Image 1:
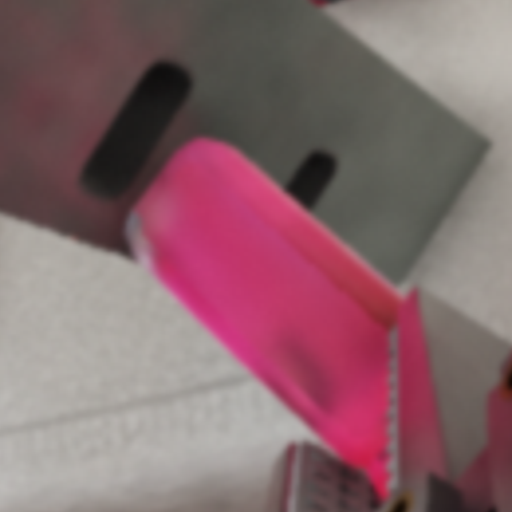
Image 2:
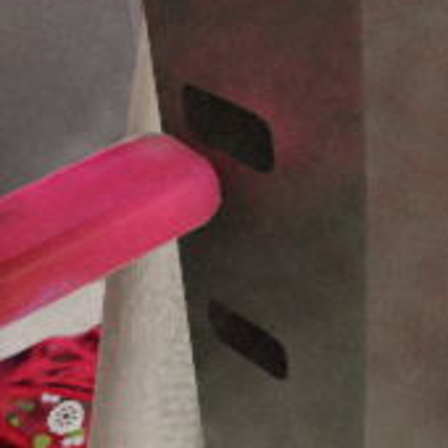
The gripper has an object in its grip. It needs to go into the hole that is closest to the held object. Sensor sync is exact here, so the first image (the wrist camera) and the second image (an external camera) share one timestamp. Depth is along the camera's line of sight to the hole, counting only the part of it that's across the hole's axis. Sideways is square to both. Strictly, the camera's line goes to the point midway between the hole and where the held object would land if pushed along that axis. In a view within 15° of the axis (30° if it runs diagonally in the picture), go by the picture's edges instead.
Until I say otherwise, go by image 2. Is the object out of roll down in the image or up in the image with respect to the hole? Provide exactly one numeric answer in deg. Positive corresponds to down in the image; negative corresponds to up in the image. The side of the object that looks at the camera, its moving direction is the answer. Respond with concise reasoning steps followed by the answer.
Across its leading end, its midline runs from [191, 143] to [196, 186]
Matched to the hole, that would run from [191, 143] to [196, 186]
So it's rolled about 0°
Final answer: 0
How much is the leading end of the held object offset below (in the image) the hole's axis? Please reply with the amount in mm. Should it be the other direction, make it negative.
+2.9
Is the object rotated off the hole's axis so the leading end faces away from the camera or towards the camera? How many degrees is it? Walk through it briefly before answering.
If it were straight, the object would be seen about 59° from end-on
It's seen about 63° from end-on
Its rear end leans 63 - 59 = 4° away from the camera, so its leading end points towards the camera
Final answer: towards, 4°
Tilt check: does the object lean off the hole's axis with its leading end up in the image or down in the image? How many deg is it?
down, 4°
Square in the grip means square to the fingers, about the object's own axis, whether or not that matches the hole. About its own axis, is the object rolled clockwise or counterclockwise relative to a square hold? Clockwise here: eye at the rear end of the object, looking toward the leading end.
clockwise
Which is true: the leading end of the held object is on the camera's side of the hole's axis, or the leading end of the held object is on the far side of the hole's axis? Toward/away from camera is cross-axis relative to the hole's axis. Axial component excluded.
far side
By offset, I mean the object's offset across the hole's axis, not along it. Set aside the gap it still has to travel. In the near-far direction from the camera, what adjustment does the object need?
Move it nearer the camera.
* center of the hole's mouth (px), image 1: [136, 130]
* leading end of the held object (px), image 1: [166, 185]
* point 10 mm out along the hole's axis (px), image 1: [177, 161]
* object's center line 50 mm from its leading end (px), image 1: [372, 376]
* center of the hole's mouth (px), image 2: [226, 127]
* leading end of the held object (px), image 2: [193, 165]
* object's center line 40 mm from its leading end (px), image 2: [17, 253]
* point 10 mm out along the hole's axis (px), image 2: [187, 151]
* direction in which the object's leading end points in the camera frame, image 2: [0.84, -0.33, 0.43]
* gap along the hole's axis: 4.9 mm
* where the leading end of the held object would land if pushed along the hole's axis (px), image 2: [211, 154]
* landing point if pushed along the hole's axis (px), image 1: [147, 170]
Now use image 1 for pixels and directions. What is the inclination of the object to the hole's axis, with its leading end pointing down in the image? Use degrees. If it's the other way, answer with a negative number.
-5
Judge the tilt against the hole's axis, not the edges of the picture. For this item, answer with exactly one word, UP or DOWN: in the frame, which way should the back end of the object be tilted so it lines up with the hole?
UP
